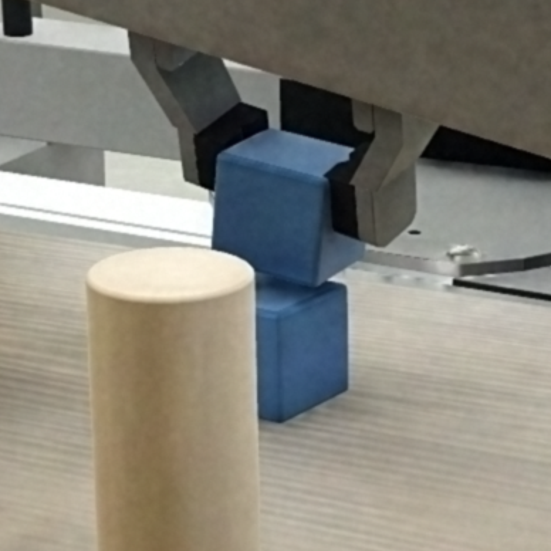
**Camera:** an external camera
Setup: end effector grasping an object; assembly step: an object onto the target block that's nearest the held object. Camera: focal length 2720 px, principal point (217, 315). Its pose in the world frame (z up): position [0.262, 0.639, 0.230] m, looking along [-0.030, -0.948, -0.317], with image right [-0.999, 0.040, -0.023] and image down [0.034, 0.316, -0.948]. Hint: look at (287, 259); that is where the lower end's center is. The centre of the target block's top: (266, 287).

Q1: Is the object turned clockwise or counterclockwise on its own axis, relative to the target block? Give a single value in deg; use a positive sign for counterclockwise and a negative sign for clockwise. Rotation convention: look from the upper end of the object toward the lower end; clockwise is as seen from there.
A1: +9
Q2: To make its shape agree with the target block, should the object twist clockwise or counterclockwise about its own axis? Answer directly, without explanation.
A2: Clockwise
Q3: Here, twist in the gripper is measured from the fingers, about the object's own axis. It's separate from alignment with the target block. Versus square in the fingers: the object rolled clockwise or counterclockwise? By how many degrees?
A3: Counterclockwise, 9 degrees
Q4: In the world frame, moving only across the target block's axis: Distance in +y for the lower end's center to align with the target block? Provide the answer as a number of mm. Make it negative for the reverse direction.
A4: +7.3
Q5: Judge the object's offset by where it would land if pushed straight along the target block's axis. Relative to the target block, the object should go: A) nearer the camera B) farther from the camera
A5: A
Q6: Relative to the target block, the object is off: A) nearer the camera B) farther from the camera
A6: B
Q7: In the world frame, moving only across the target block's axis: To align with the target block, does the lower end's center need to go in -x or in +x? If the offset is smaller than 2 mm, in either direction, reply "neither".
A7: +x
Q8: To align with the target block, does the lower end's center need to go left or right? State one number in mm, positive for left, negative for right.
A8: +5.3
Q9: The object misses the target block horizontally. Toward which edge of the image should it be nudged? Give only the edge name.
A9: left
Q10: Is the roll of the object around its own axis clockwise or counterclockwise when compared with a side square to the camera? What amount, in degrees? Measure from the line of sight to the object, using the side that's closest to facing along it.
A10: Clockwise, 24 degrees
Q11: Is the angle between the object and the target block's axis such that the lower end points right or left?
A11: Left
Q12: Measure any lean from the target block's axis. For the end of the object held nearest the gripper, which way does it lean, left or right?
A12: right
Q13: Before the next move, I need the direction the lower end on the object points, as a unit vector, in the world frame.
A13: [0.11, -0.06, -0.99]
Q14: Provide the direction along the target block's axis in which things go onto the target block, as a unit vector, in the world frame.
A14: [0.00, 0.00, -1.00]
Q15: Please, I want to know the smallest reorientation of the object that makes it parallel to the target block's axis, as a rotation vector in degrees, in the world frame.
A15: [4, 6, 0]
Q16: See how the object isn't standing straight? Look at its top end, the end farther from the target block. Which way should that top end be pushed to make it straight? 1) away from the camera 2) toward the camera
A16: 1
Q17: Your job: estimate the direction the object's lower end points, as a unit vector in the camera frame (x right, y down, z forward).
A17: [-0.09, 0.92, 0.37]
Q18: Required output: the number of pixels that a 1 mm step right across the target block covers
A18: 4.1
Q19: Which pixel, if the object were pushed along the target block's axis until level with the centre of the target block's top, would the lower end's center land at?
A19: (287, 278)
